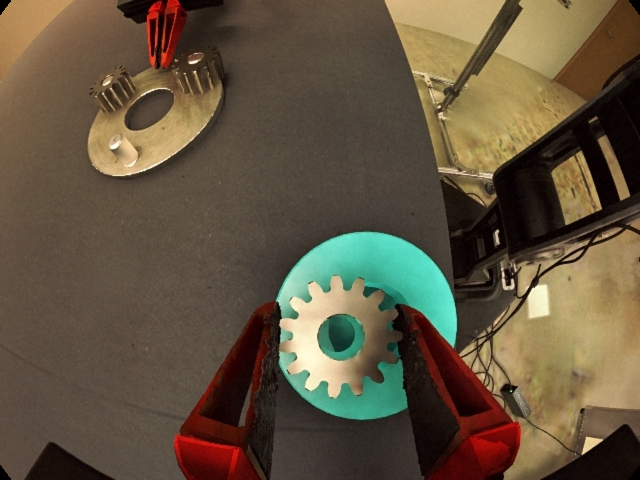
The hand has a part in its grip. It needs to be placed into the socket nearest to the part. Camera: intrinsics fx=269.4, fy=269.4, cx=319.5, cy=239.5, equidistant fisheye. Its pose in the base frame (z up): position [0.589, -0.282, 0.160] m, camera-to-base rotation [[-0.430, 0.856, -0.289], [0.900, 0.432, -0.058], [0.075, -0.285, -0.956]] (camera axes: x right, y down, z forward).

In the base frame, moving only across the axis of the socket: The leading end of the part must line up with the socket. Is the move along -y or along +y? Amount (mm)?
+y, 17.2 mm
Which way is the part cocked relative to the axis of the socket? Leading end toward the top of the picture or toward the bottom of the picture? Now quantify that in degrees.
down, 1°
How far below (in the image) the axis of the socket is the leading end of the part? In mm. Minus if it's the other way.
2.4
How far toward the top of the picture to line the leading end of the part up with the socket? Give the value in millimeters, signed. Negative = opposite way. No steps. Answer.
2.4
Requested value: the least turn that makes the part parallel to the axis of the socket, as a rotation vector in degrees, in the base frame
[-5, -1, 0]
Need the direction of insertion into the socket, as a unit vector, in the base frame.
[0.00, 0.00, -1.00]
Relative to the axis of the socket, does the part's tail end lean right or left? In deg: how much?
left, 5°
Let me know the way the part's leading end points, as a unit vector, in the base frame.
[-0.01, 0.08, -1.00]
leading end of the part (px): [336, 334]
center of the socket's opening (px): [372, 326]
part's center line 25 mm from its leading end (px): [341, 337]
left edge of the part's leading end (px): [286, 334]
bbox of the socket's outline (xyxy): [328, 282, 414, 369]
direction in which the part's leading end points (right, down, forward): [0.00, 0.31, 0.95]
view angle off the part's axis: 4°
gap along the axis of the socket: 16.3 mm
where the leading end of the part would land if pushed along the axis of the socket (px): [332, 332]
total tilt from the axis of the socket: 5°
